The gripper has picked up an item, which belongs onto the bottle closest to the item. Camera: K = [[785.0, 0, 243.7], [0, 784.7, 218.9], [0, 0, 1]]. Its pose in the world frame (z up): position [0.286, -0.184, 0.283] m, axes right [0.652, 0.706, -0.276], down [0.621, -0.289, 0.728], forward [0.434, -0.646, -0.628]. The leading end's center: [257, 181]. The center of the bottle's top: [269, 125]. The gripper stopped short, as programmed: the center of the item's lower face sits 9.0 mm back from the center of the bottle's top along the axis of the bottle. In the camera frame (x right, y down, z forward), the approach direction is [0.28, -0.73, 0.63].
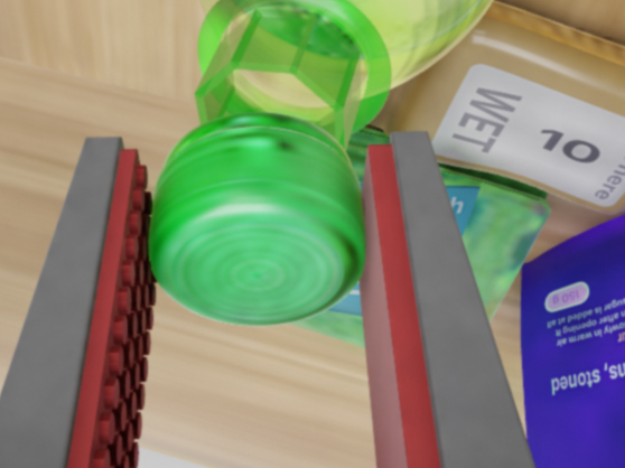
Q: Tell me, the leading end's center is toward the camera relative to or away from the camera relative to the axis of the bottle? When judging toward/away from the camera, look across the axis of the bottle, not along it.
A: away
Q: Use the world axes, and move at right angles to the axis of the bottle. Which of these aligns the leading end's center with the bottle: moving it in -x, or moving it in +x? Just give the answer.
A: -x
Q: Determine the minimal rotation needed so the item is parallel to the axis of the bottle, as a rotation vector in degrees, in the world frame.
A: [11, -11, 0]
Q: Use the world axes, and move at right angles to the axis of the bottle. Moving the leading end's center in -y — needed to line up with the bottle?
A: no
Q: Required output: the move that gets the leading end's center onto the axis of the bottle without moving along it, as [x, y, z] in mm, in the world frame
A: [-2.7, 1.7, 0.0]
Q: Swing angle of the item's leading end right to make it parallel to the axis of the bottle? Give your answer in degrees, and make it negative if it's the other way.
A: 15
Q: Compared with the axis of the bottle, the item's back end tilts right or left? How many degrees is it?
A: right, 15°
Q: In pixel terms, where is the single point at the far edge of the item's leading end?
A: [236, 239]
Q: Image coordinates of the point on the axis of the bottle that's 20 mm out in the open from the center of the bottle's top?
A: [232, 221]
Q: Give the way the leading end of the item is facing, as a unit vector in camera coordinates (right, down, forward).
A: [0.01, -0.76, 0.64]
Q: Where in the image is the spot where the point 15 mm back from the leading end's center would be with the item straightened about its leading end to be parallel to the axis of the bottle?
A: [228, 258]
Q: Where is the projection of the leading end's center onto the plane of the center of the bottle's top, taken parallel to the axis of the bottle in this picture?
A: [272, 141]
